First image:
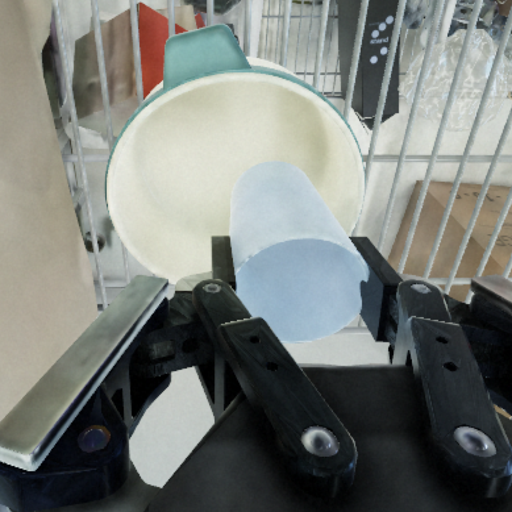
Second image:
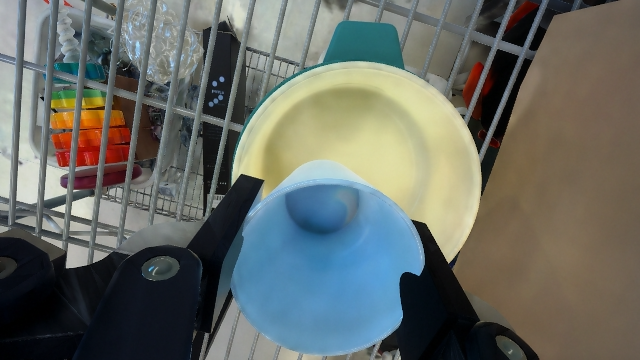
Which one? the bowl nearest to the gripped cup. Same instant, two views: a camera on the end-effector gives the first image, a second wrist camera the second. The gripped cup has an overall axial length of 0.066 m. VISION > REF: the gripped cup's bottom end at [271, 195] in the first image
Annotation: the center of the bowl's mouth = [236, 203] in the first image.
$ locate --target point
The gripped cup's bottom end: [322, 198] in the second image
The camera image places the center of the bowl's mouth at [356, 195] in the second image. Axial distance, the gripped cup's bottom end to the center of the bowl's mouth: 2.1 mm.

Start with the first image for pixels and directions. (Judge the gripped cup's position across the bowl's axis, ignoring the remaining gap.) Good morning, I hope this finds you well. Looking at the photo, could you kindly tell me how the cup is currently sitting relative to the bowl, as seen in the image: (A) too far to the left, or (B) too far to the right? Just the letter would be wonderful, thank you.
B

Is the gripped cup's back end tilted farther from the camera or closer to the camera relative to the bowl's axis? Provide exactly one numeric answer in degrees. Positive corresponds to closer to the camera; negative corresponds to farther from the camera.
0

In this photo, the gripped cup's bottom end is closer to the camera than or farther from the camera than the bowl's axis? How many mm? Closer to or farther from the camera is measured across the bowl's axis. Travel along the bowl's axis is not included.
Closer, 1 mm

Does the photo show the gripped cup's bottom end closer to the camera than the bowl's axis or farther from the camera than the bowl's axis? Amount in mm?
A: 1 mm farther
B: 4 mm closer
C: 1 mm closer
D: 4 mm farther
C

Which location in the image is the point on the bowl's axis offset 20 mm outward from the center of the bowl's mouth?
[239, 226]

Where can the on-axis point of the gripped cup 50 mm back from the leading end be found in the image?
[290, 263]

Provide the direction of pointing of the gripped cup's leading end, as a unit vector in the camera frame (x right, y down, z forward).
[-0.01, -0.49, 0.87]

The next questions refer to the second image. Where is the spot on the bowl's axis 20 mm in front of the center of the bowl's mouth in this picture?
[363, 209]

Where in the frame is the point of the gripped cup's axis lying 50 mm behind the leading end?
[325, 245]

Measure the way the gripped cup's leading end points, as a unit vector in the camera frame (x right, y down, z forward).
[-0.01, -0.22, 0.97]

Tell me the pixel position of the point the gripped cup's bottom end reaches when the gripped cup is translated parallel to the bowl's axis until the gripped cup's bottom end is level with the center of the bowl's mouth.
[322, 196]

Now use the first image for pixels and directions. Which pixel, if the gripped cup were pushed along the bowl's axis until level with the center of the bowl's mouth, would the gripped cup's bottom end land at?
[270, 193]
